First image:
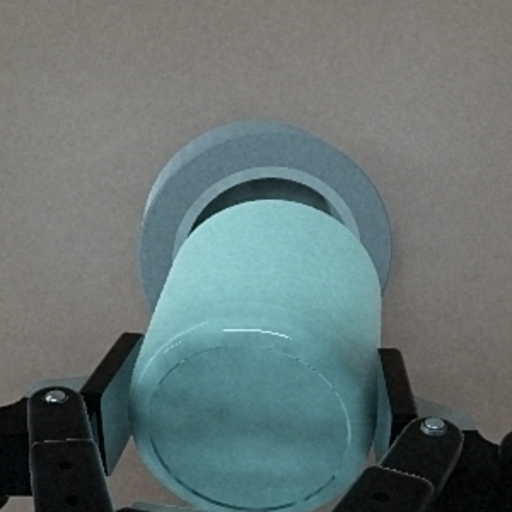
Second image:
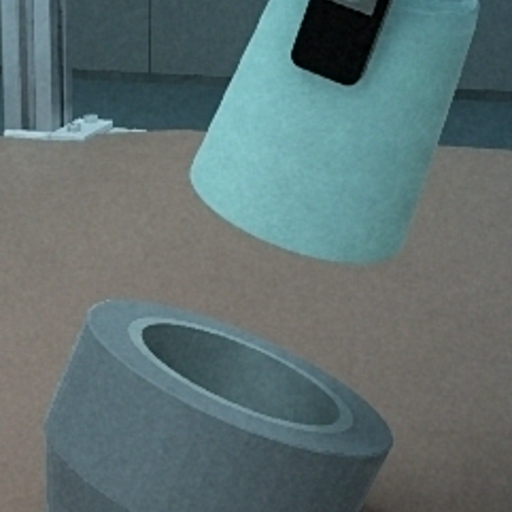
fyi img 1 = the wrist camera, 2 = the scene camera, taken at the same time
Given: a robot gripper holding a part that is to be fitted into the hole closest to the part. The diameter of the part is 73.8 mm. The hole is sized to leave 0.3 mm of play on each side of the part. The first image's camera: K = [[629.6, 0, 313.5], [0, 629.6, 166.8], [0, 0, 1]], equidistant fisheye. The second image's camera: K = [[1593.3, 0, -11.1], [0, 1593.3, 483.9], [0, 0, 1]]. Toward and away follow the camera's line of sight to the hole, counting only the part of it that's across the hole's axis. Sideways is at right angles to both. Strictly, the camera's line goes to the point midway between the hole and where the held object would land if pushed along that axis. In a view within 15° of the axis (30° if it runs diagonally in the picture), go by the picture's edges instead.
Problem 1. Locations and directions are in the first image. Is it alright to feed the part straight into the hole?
No. Tilt the part's tail end 12° to the right and 5° away from the viewer, pivoting on its leading end. Move the part 5 mm to the right and 8 mm away from the viewer. Then push it straight in.
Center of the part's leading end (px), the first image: (273, 304)
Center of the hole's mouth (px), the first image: (268, 260)
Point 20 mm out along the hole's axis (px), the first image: (275, 276)
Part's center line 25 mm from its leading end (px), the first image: (267, 334)
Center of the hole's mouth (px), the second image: (240, 372)
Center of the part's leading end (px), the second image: (297, 204)
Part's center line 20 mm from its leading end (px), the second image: (318, 149)
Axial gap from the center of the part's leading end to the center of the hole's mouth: 62 mm
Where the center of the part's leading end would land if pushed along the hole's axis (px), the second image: (222, 370)
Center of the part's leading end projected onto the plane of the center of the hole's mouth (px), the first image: (252, 250)
